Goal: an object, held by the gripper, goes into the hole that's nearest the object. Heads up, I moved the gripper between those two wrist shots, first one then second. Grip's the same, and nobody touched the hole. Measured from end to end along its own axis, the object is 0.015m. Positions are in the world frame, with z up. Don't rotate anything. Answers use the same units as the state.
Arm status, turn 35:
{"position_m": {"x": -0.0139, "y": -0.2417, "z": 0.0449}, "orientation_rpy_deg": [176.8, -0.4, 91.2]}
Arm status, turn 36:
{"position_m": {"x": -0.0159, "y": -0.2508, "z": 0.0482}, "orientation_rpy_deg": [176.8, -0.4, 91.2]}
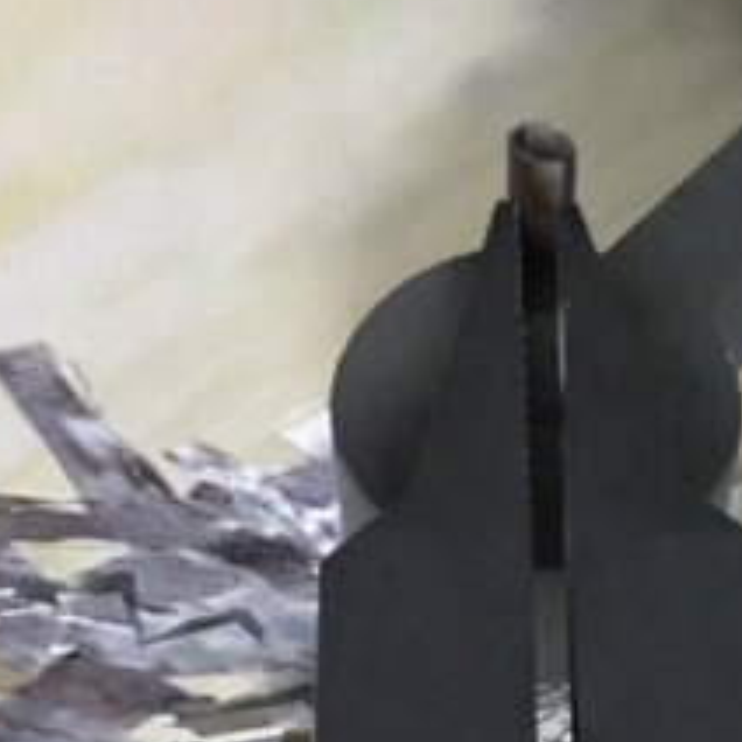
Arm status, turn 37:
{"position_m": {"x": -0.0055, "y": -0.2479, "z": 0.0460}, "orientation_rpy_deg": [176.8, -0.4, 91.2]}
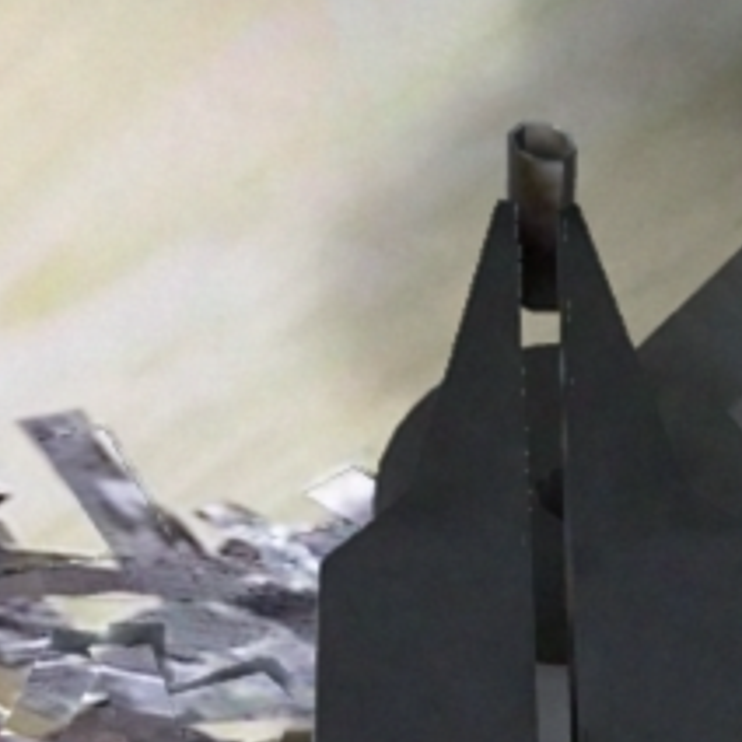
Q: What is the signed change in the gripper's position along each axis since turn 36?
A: {"x": 0.0104, "y": 0.0029, "z": -0.0022}
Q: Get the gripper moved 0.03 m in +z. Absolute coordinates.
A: {"x": -0.0055, "y": -0.2479, "z": 0.0760}
